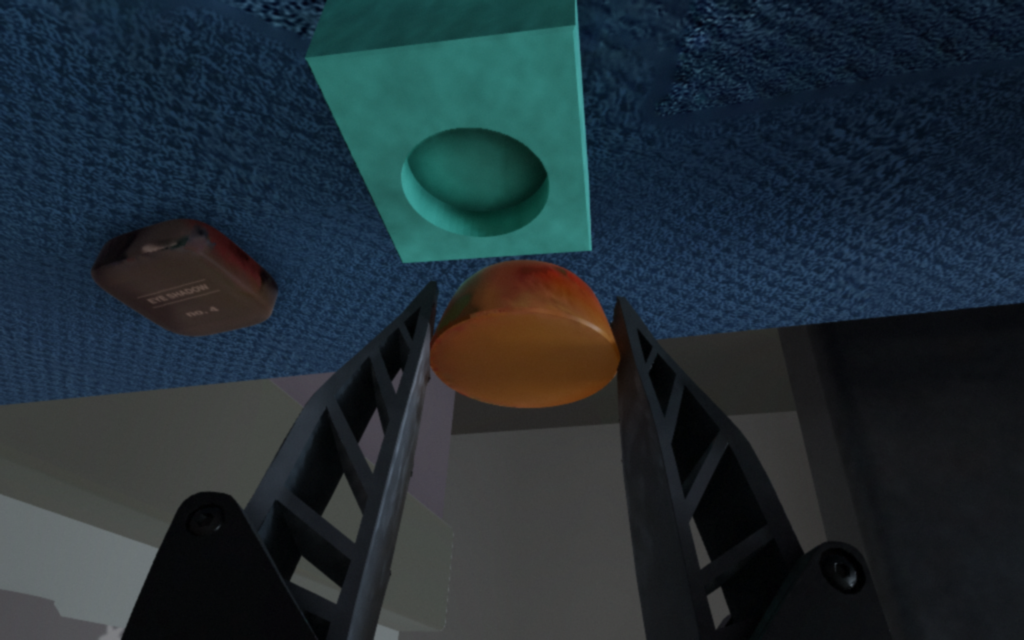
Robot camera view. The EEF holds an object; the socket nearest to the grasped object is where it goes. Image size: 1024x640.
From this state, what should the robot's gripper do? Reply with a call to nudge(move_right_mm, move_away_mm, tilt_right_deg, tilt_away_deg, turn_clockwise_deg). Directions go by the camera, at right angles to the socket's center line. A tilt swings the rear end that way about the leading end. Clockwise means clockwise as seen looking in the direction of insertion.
nudge(-14.0, 2.6, 0, 1, 0)
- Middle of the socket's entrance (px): [475, 187]
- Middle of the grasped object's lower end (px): [525, 301]
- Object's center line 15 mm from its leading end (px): [523, 359]
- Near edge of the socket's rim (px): [476, 127]
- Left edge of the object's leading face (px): [456, 296]
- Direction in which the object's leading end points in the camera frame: [0.04, -0.82, 0.57]
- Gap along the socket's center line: 37 mm
